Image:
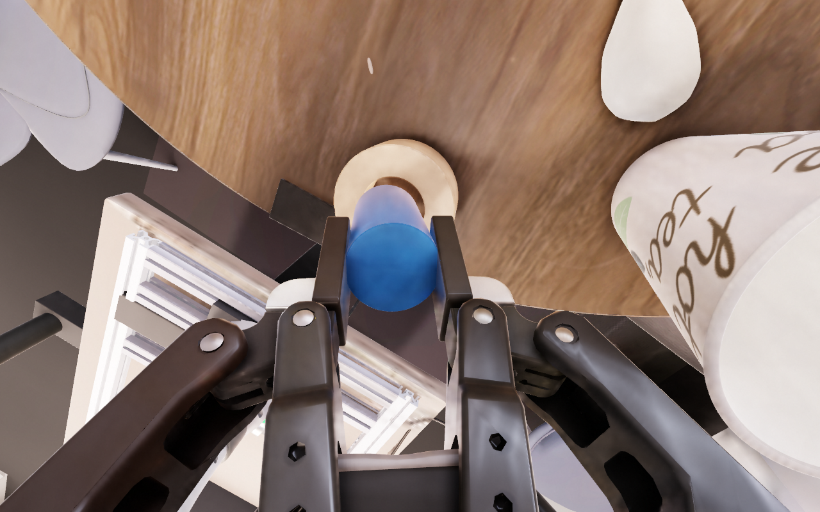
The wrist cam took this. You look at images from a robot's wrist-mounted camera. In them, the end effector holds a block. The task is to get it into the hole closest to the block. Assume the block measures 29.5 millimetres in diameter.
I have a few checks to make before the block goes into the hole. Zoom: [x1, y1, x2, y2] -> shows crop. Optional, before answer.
[250, 50, 490, 290]
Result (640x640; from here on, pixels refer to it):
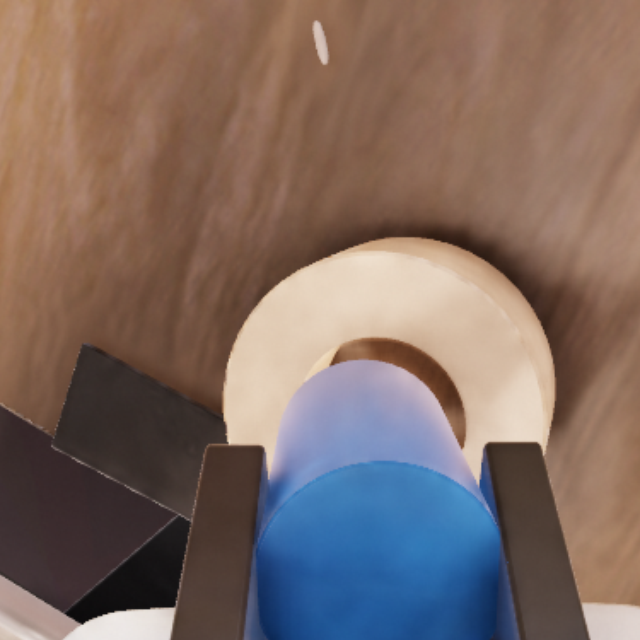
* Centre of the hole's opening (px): (379, 424)
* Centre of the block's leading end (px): (364, 445)
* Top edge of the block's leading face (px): (361, 359)
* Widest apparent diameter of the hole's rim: 176 px
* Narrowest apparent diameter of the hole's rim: 163 px
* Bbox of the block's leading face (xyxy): [277, 359, 448, 525]
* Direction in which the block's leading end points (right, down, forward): [-0.10, -0.37, 0.92]

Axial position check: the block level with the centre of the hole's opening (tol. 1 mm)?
No
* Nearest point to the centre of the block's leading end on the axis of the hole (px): (363, 444)
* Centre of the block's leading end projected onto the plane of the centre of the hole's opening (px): (380, 425)

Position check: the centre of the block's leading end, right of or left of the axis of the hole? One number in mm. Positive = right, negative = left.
0.0

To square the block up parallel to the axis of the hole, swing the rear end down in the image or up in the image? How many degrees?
Down, 1 deg

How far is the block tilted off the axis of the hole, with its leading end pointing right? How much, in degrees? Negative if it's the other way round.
-16
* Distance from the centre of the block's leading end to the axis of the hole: 0.2 mm
